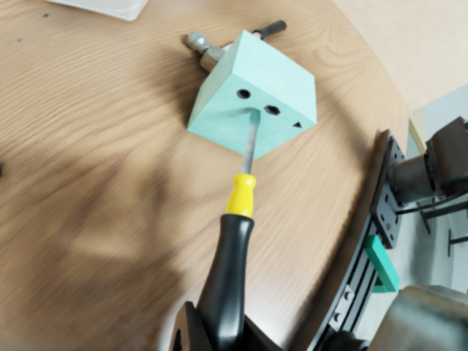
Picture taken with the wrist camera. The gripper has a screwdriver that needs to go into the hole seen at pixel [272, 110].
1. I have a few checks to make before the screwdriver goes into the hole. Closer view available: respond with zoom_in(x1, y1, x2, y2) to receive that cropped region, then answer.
zoom_in(200, 70, 300, 170)
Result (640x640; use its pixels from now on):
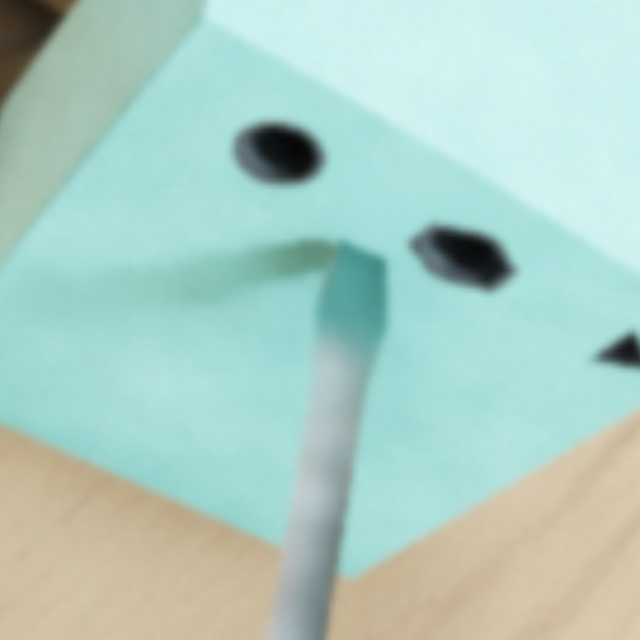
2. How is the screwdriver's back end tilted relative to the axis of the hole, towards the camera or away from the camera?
away
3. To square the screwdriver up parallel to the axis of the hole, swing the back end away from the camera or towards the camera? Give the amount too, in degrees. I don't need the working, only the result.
4° towards
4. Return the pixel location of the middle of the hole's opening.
(463, 257)
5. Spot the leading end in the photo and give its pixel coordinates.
(362, 251)
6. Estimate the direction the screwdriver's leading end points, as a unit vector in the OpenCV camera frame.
[0.18, -0.92, 0.35]
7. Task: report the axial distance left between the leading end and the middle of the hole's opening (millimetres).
1.2
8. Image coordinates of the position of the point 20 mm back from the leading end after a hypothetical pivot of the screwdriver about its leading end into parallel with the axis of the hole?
(337, 417)
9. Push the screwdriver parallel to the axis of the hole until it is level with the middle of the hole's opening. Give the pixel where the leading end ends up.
(363, 242)
